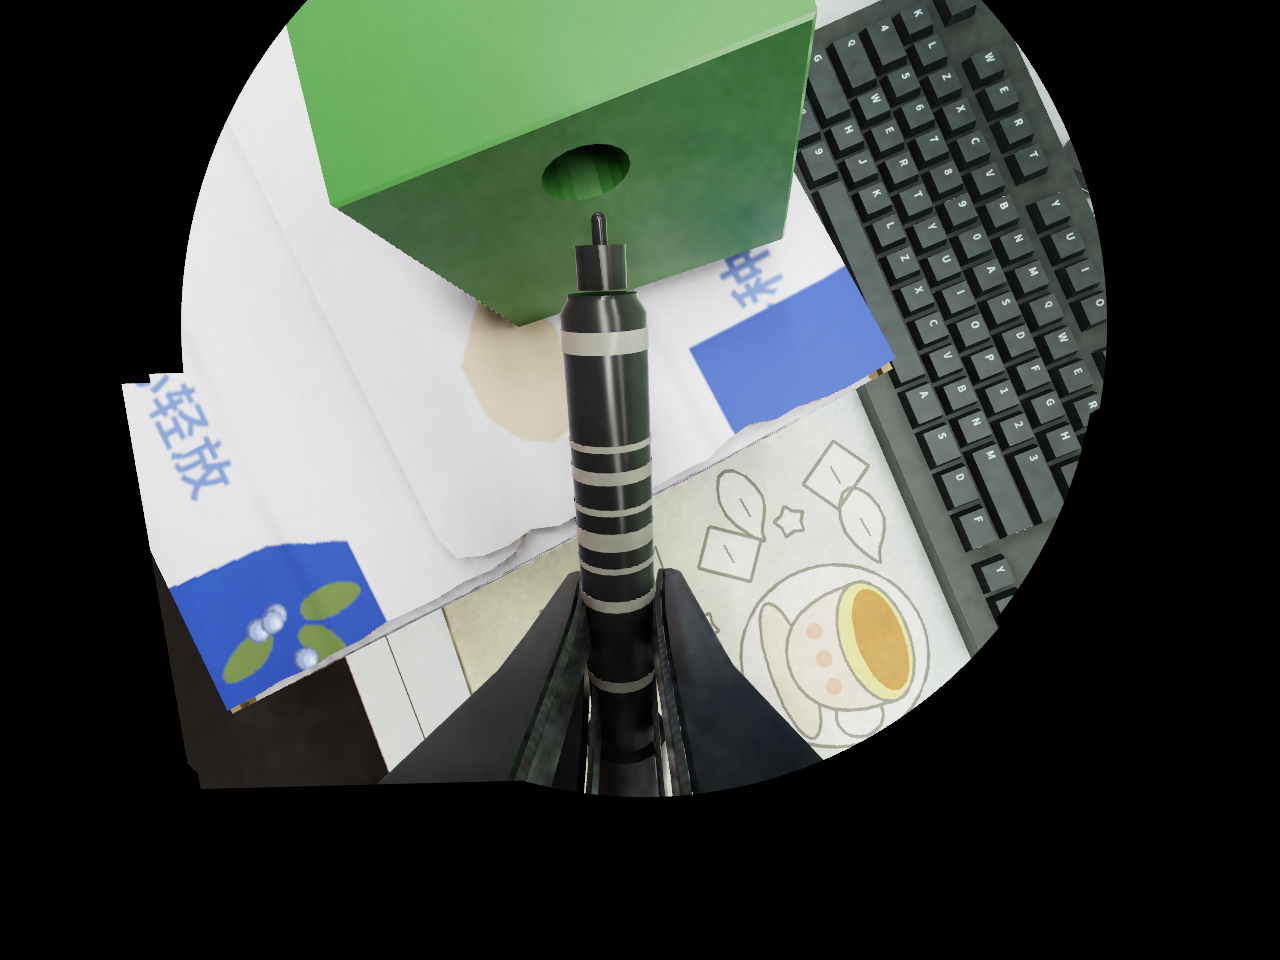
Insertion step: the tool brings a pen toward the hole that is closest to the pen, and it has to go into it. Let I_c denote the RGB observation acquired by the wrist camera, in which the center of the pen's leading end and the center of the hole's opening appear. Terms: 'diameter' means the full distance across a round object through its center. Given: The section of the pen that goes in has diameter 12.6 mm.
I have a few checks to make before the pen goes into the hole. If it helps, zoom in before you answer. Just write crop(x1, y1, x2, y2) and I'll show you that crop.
crop(410, 0, 920, 510)
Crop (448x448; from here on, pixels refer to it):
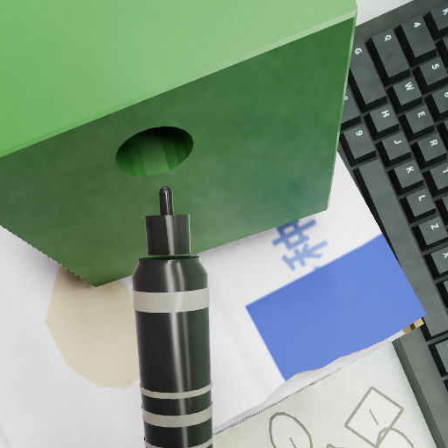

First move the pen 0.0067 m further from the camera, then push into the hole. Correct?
No. Swing the pen's back end 13° to the right and 24° nearer to the camera, pivoting on its leading end. Then make that move, and slide it straight in.
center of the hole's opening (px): [154, 153]
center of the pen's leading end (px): [165, 185]
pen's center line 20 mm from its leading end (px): [172, 317]
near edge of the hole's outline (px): [148, 128]
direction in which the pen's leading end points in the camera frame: [-0.03, -0.93, -0.36]
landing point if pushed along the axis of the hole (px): [150, 128]
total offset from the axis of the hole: 0.0067 m
